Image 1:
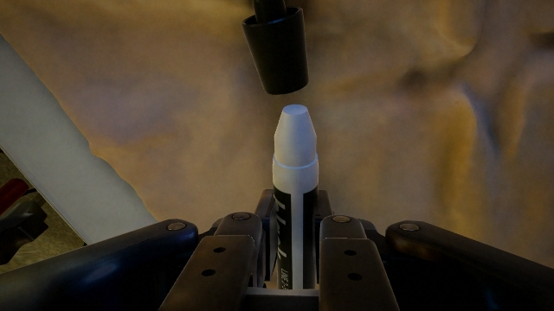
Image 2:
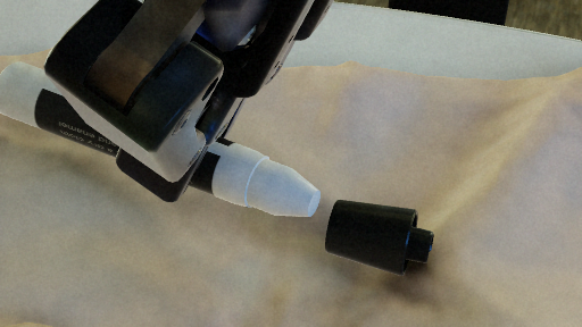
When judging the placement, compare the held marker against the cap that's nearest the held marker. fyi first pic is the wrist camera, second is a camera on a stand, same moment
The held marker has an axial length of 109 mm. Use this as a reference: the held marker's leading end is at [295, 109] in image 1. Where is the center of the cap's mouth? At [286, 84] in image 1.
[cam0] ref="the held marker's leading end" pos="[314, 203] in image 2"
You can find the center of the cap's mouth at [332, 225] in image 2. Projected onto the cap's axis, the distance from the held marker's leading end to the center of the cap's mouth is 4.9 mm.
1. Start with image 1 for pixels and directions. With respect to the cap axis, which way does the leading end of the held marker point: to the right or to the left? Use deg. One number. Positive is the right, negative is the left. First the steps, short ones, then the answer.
Leading end at [295, 109]
50 mm back along its center line: [295, 222]
If it were straight, that would be at [318, 219]
The difference has a component of 22.7 px to the left
At about 2.48 px/mm, that's 22.7 / 2.48 = 9.2 mm
Its rear end leans asin(9.2 / 50) = 11° that way, so its leading end points to the right
Final answer: 11

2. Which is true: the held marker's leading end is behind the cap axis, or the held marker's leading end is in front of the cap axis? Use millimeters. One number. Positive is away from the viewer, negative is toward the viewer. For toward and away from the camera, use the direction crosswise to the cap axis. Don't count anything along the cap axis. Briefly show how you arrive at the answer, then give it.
Image 1: leading end at [295, 109], cap at [286, 84]
Image 2: leading end at [314, 203], cap at [332, 225]
Let g be the gap along the axis, d the offset away from image 1's camera, and s the offset to the right in image 1
s ≈ 1.0 mm
In image 1 it looks 8.2 mm out along the axis: 0.93 g - 0.36 d = 8.2
In image 2 it looks -5.0 mm across the axis (down is positive): 0.58 d + 0.81 s = -5.0
Solving: g = 4.9 mm, d = -10.0 mm
Final answer: -10.0

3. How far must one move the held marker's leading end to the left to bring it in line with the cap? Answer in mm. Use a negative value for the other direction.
1.0
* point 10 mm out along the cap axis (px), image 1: [292, 110]
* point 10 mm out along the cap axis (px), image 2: [299, 218]
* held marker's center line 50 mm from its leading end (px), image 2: [165, 146]
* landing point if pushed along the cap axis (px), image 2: [331, 207]
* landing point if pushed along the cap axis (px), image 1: [292, 95]

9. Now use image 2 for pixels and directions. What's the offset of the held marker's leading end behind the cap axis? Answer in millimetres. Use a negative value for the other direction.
-8.7

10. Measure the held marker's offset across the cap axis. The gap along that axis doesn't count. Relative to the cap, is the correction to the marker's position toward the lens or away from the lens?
Away from the lens
